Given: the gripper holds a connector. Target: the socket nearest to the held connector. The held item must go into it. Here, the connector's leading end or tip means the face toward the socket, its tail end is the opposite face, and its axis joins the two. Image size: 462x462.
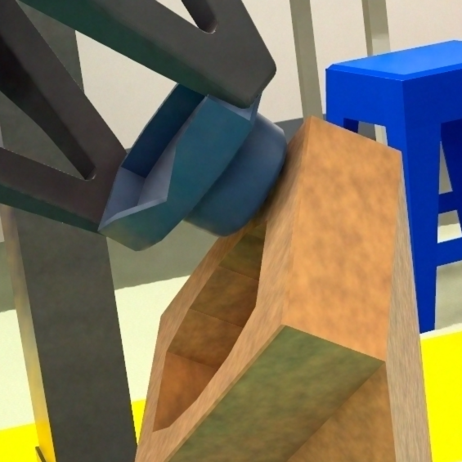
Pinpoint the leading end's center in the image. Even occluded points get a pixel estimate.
(256, 187)
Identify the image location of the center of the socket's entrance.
(207, 330)
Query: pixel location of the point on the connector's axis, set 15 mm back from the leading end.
(194, 154)
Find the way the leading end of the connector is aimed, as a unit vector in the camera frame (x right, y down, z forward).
[0.86, 0.44, 0.27]
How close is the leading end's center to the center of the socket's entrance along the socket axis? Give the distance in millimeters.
2.4 mm
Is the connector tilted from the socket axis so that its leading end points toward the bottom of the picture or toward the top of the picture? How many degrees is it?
7 degrees down
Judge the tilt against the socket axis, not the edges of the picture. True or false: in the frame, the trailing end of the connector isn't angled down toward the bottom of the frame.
True
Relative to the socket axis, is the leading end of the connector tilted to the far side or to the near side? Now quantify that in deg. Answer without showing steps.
1 degree to the far side
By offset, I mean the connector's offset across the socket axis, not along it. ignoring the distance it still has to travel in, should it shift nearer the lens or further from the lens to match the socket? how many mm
further from the lens, 5.3 mm
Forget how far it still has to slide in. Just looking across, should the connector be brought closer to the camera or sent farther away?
farther away
